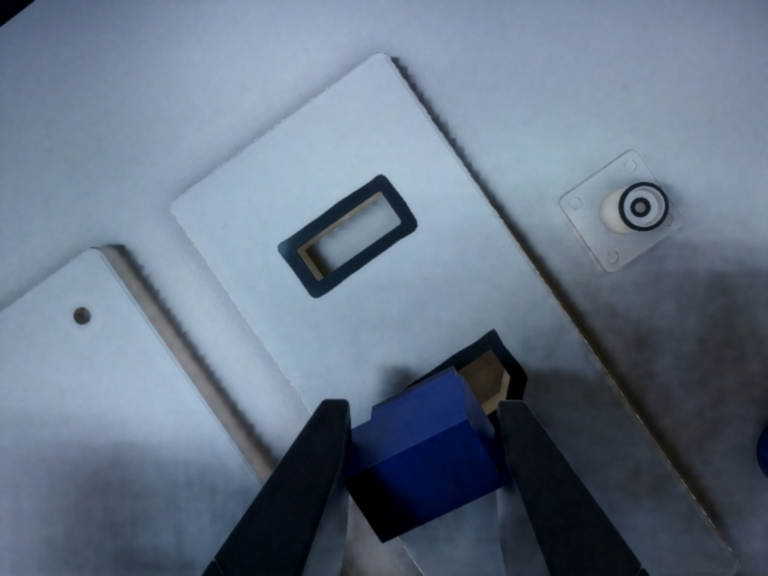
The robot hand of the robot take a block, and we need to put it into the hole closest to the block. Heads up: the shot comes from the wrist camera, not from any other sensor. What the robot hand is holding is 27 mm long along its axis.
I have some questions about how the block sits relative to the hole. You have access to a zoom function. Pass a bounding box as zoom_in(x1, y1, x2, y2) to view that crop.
zoom_in(310, 260, 570, 520)
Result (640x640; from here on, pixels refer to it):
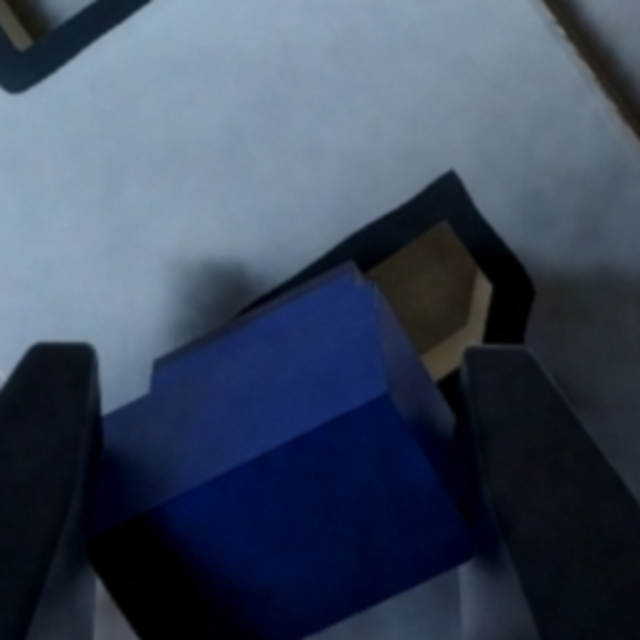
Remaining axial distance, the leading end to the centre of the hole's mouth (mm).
Hard to tell from nearly end-on: about 0 to 11 mm. A look from the side would help.
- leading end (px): (278, 354)
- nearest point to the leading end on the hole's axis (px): (384, 353)
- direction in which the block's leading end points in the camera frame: [0.05, -0.28, 0.96]
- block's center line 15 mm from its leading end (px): (278, 453)
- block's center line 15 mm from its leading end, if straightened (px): (275, 401)
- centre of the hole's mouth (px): (381, 341)
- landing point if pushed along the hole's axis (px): (278, 342)
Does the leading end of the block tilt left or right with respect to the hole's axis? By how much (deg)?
0.8 deg left
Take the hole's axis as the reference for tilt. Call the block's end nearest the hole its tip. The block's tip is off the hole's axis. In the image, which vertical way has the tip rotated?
Up
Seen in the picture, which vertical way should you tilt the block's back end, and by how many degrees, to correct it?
Up, 13.7°
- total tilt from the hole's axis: 13.7 deg
